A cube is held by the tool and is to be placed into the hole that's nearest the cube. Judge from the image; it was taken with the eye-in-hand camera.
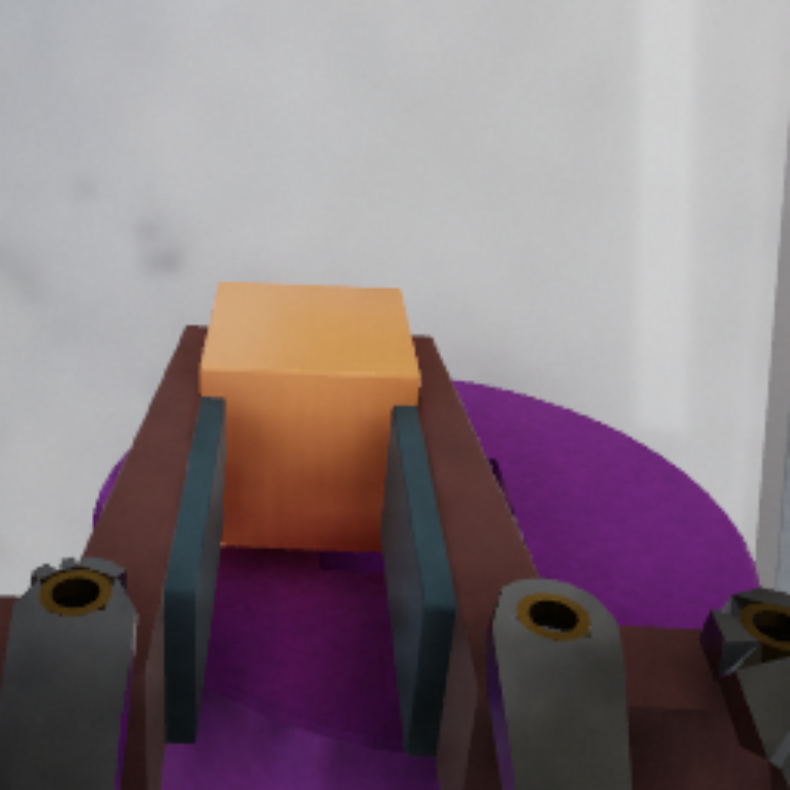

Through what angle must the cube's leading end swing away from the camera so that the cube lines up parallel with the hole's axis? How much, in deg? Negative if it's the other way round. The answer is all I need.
-0.7
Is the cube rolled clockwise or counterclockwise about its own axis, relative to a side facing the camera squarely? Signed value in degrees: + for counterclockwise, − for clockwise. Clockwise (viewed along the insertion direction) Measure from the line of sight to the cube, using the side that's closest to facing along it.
1.3
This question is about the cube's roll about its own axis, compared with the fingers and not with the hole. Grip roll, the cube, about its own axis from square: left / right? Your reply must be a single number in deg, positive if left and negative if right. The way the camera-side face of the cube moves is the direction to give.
0.0
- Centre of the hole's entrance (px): [416, 509]
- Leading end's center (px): [301, 491]
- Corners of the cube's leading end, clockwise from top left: [216, 437], [387, 444], [402, 555], [199, 546]
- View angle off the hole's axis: 57.5°
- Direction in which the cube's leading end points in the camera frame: [-0.03, 0.90, 0.44]
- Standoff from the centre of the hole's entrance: 0.002 m
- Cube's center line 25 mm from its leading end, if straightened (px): [309, 337]
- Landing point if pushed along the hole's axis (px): [300, 503]
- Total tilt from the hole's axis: 0.7°
